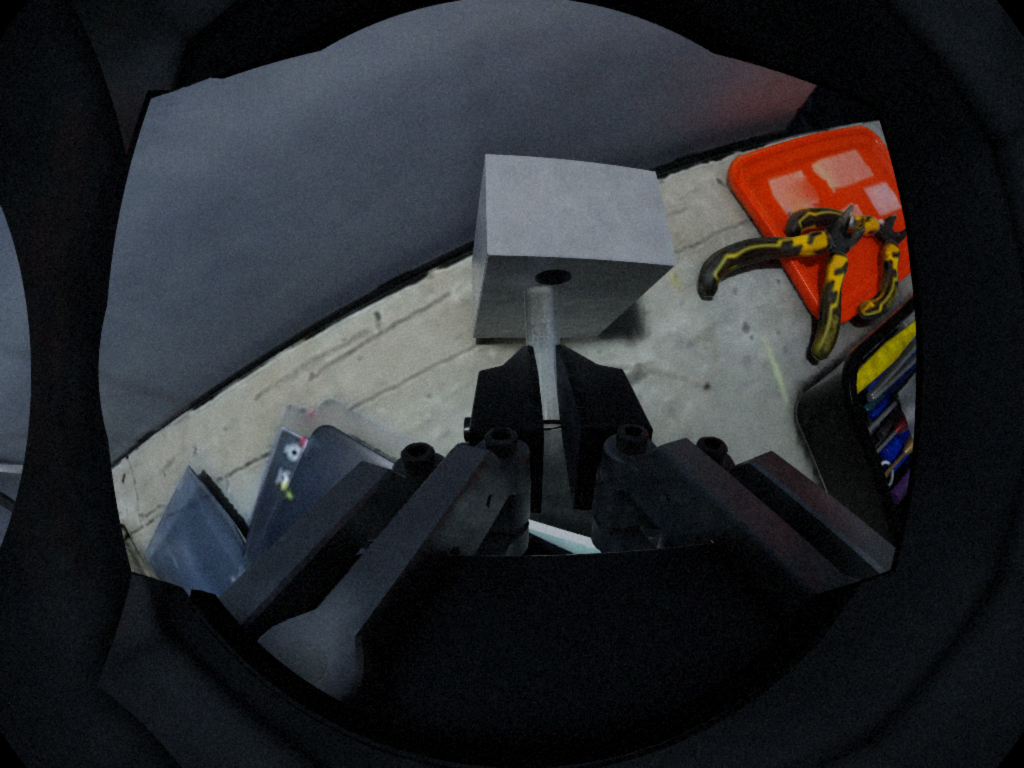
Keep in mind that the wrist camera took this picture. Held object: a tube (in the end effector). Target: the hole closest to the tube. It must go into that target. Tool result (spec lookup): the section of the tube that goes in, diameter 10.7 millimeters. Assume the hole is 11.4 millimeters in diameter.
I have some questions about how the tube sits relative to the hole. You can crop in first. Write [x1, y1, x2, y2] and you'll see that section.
[440, 200, 650, 410]
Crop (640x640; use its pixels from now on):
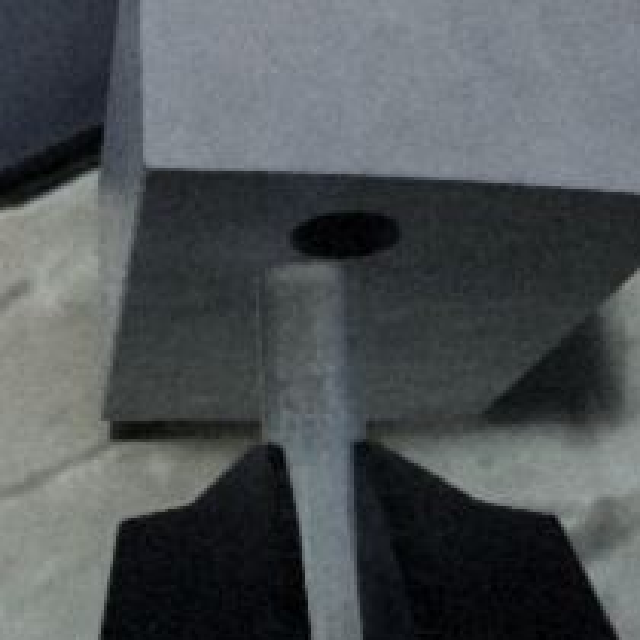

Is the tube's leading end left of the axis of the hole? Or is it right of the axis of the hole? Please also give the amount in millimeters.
5 mm left

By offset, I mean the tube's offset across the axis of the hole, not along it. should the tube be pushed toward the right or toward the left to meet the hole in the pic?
toward the right

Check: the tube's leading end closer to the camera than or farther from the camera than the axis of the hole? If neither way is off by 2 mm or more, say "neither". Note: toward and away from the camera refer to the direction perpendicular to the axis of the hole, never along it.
Farther

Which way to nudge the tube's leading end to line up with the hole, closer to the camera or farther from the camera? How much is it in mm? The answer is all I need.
8 mm closer

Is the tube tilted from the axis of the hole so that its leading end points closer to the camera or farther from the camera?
Farther

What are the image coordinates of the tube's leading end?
(305, 279)

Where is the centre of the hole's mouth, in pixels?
(345, 236)

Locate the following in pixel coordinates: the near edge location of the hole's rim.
(344, 212)

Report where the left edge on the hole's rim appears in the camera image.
(288, 240)

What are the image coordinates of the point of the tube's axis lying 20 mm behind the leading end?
(315, 454)

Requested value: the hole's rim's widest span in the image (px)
113

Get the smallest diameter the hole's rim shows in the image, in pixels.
46

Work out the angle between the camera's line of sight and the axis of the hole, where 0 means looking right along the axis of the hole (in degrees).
66

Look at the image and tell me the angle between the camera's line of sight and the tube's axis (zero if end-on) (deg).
61

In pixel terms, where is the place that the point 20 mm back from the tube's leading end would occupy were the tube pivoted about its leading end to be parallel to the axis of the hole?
(317, 460)
